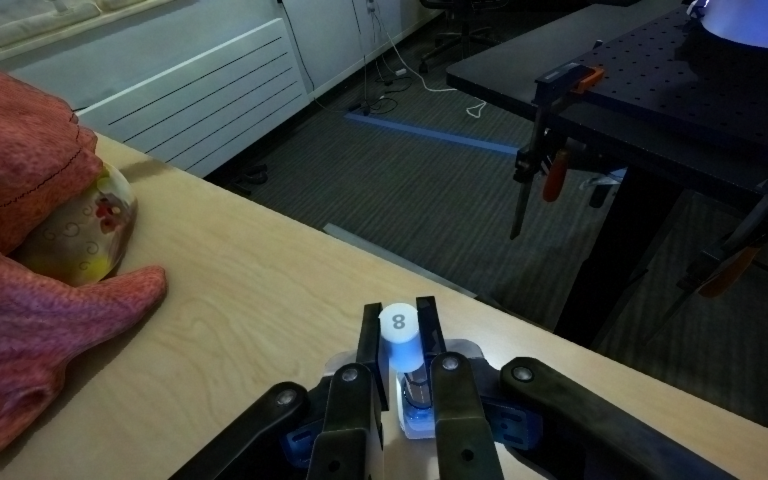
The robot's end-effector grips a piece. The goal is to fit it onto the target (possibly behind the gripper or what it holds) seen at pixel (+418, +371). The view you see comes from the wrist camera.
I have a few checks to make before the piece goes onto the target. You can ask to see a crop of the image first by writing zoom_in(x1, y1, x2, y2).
zoom_in(350, 300, 450, 400)
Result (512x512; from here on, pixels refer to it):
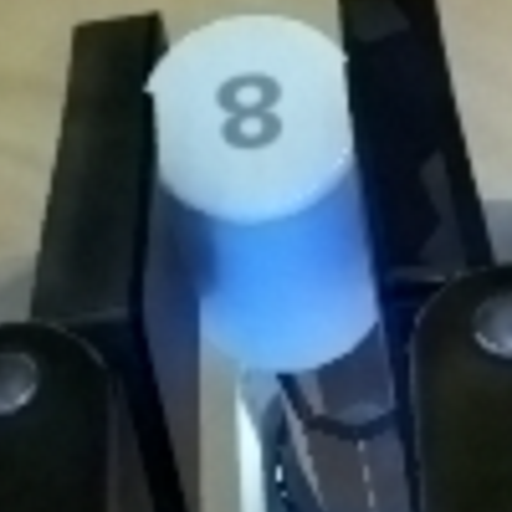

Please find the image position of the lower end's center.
[286, 268]

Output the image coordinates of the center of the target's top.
[351, 364]

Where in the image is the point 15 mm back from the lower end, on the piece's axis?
[268, 188]

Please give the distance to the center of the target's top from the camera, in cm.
16.2 cm

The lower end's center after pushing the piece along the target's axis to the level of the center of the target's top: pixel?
[299, 321]

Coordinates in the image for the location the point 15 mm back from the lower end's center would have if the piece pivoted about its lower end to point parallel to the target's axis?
[268, 188]

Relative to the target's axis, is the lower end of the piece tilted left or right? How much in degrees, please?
0°

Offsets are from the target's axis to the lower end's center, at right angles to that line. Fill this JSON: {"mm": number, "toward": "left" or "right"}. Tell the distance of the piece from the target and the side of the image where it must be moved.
{"mm": 4, "toward": "right"}

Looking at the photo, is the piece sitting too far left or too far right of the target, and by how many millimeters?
Too far left, 4 mm

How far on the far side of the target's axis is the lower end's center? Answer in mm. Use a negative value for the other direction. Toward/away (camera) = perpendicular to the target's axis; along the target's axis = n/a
5

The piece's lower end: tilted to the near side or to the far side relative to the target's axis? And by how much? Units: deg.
0°

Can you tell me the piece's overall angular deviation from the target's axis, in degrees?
0
